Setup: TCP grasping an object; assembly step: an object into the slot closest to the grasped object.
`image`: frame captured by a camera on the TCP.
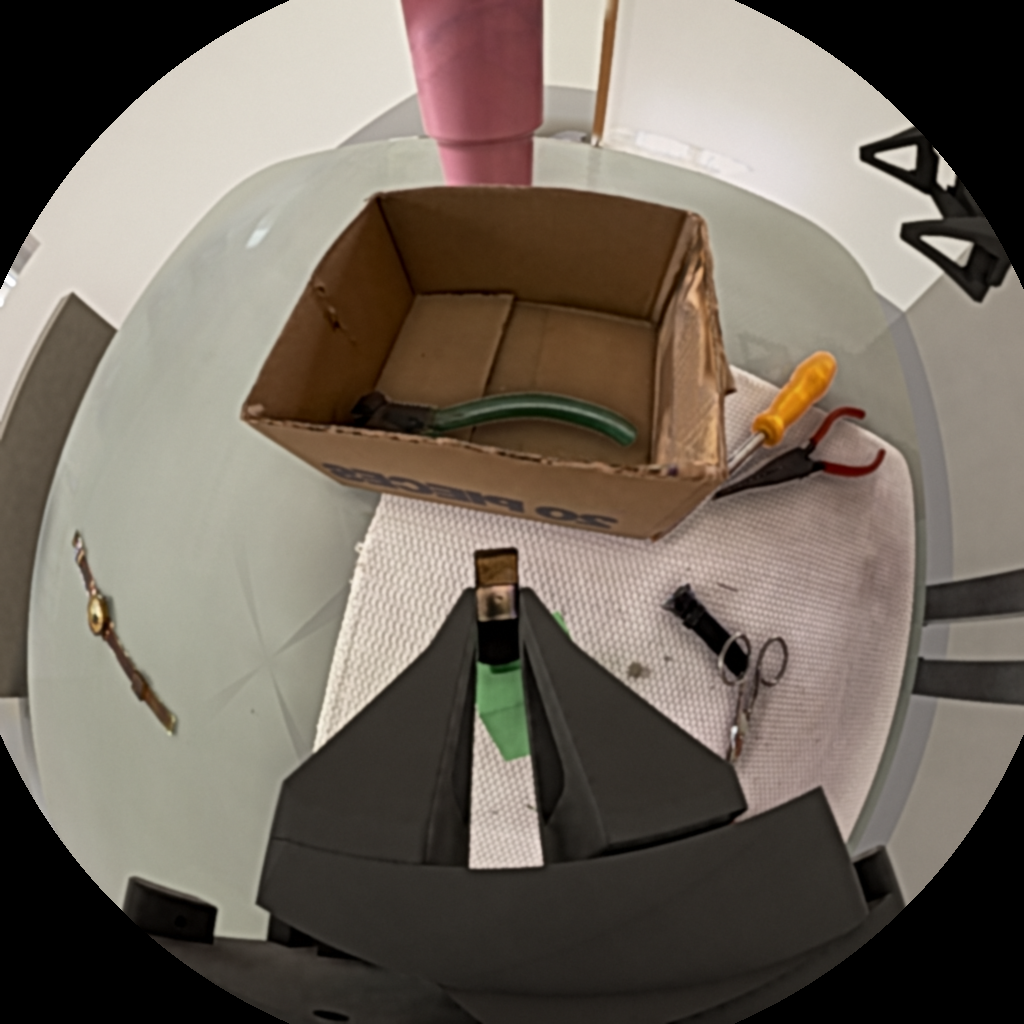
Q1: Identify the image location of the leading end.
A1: (500, 662)
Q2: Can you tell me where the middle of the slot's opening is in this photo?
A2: (521, 660)
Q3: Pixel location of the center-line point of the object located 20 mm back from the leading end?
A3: (498, 613)
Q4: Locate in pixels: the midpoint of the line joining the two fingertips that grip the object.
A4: (498, 602)
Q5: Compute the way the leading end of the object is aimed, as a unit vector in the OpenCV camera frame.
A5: [0.01, 0.92, 0.39]
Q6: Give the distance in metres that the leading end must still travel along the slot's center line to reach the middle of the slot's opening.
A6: 0.0059 m
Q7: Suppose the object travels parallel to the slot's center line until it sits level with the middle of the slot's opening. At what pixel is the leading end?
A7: (505, 674)
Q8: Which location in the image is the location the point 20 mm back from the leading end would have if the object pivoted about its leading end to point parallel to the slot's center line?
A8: (480, 614)
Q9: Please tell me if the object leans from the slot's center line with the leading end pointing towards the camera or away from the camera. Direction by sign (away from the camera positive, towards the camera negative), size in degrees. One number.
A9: 4.7
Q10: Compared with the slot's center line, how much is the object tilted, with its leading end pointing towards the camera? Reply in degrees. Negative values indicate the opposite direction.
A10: -4.7
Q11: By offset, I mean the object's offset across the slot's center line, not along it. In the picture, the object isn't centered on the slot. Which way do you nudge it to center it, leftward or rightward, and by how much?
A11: Rightward, 6.7 mm
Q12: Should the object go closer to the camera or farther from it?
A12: Farther
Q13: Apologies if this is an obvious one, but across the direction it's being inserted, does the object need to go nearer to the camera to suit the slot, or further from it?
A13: further
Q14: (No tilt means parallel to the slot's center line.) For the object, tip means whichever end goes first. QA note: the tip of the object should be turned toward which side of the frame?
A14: Right
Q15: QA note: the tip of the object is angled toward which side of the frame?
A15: Left
